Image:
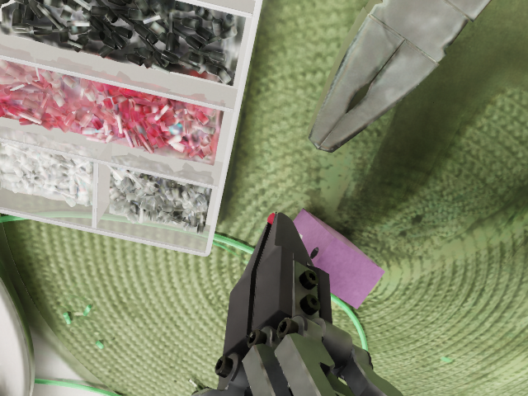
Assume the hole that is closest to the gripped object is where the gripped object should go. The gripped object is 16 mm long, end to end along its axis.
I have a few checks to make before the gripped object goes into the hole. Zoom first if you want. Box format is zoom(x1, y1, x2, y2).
zoom(260, 180, 360, 280)
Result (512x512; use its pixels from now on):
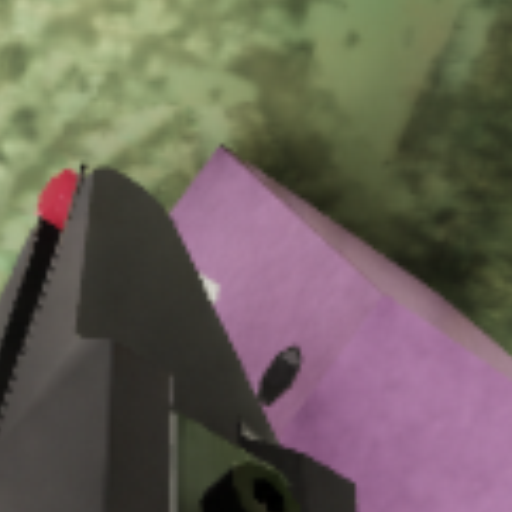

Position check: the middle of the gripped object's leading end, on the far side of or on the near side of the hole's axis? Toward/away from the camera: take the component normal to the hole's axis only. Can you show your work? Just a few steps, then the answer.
Leading end at (210, 301), hole at (279, 375)
Gap along the axis ≈ 10.2 mm
Pushed straight in, it lands at (311, 369)
Its miss has a component of 23.6 px to the near side
Scale that way ≈ 5.62 px/mm
Offset = 23.6 / 5.62 = 4.2 mm
Answer: near side

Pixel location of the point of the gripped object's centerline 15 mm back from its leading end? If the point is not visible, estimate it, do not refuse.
(56, 195)

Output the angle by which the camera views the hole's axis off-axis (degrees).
65°

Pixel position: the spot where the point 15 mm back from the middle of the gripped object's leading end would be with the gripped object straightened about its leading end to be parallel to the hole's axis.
(54, 197)
